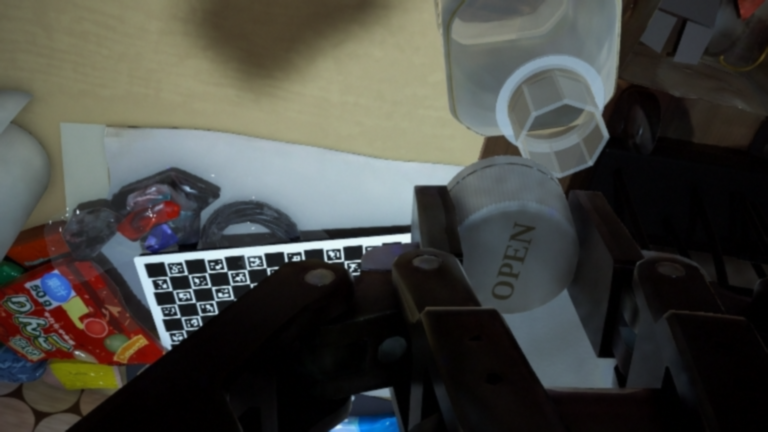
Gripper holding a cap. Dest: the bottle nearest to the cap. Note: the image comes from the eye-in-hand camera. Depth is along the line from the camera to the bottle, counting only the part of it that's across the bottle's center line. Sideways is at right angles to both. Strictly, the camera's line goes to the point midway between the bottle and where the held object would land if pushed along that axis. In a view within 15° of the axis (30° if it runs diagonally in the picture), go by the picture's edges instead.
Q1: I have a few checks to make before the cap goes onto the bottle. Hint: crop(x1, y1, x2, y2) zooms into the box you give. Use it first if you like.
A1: crop(310, 0, 680, 370)
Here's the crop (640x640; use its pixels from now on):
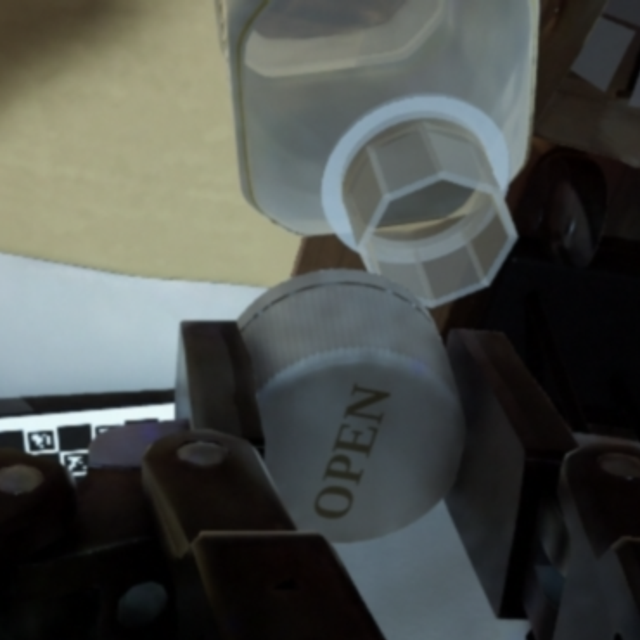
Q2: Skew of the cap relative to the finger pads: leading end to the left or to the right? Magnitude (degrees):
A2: 0°
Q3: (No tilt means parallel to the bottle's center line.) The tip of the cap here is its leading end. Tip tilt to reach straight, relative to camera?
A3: 7° toward the camera.
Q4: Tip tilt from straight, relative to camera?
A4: 7° away from the camera.
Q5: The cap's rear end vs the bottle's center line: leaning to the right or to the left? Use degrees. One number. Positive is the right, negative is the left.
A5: 2
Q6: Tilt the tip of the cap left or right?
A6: Right
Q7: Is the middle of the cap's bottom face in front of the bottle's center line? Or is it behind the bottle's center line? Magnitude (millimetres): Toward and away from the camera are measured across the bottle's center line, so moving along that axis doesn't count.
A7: 8 mm in front
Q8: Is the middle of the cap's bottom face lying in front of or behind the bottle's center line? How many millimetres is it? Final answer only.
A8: 8 mm in front
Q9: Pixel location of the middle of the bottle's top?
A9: (437, 241)
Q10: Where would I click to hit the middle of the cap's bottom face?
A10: (329, 368)
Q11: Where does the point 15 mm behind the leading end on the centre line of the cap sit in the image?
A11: (344, 426)
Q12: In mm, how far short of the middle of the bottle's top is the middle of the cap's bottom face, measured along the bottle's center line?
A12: 35 mm
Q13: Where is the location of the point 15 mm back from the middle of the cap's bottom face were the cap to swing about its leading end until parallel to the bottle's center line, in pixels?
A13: (344, 437)
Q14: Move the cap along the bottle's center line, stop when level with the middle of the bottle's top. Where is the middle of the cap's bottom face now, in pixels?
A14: (301, 239)
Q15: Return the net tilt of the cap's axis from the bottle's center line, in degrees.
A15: 7
